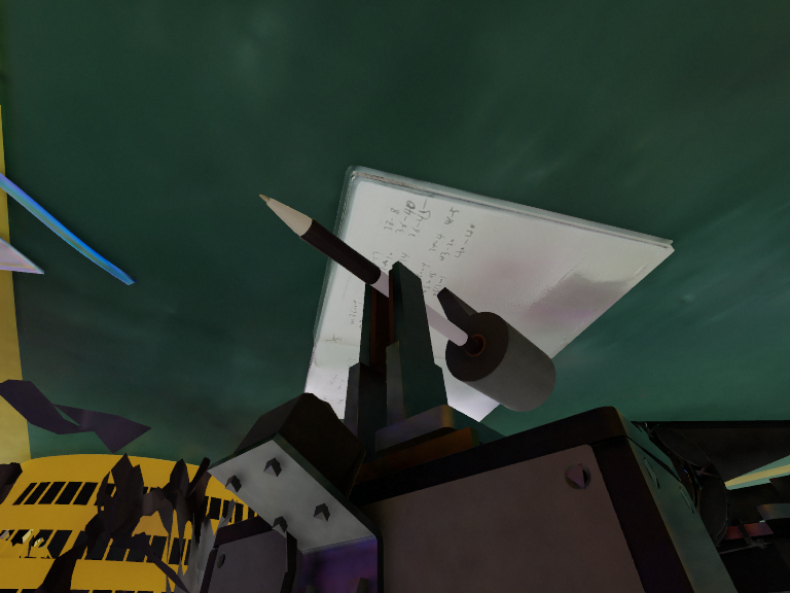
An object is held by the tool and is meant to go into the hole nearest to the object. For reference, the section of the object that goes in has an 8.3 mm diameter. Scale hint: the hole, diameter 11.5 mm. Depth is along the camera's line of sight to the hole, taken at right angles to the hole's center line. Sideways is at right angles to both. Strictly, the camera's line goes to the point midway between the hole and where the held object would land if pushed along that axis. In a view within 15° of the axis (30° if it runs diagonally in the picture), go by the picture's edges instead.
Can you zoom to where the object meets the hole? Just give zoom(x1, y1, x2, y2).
zoom(420, 270, 530, 380)
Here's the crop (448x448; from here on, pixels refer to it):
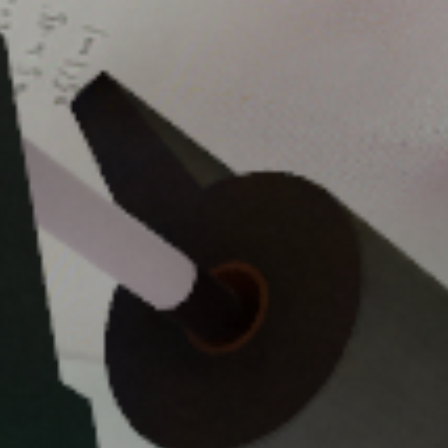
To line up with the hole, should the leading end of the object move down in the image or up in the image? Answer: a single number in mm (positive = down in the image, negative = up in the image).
-1.5
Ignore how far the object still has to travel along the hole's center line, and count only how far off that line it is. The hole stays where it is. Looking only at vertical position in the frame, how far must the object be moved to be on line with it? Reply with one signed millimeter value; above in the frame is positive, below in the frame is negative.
+1.5 mm
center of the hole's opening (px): [225, 307]
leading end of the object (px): [219, 316]
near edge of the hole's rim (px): [252, 325]
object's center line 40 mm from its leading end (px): [41, 190]
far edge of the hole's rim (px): [199, 289]
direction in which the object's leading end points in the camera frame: [0.67, 0.47, 0.58]
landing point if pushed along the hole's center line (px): [219, 317]
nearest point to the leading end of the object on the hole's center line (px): [224, 307]
